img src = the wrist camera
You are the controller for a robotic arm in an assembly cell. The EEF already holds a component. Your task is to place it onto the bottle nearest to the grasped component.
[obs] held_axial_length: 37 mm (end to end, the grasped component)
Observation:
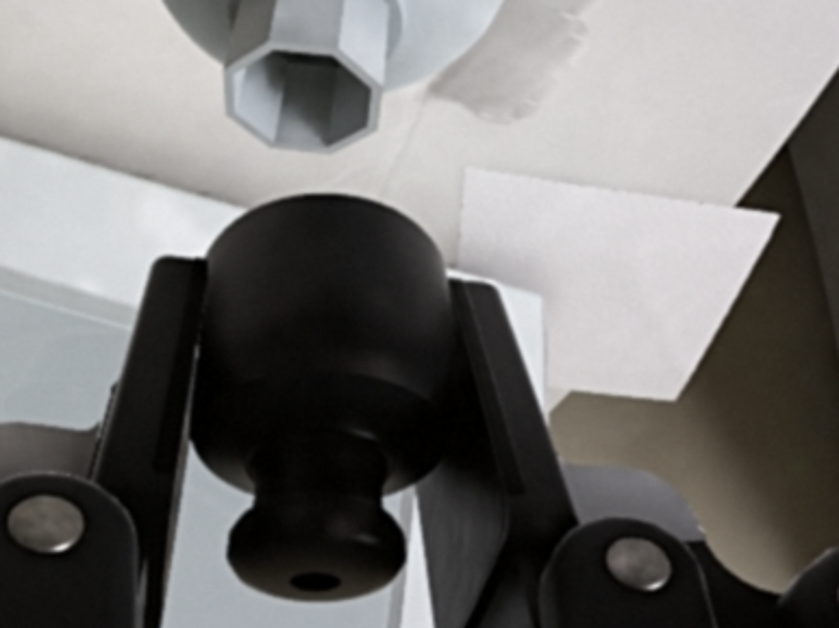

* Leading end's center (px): (323, 279)
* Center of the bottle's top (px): (301, 101)
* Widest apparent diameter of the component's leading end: 244 px
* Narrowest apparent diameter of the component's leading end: 168 px
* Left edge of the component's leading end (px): (201, 267)
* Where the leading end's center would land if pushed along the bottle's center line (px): (345, 102)
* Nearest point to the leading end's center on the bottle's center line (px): (271, 276)

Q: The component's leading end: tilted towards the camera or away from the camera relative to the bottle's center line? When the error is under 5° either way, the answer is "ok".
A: Away

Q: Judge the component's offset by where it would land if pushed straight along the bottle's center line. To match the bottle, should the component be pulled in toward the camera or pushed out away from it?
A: Pushed out

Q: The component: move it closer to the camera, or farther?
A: Farther

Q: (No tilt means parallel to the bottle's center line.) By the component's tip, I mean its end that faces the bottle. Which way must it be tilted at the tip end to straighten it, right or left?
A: right
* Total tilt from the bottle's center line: 13.6°
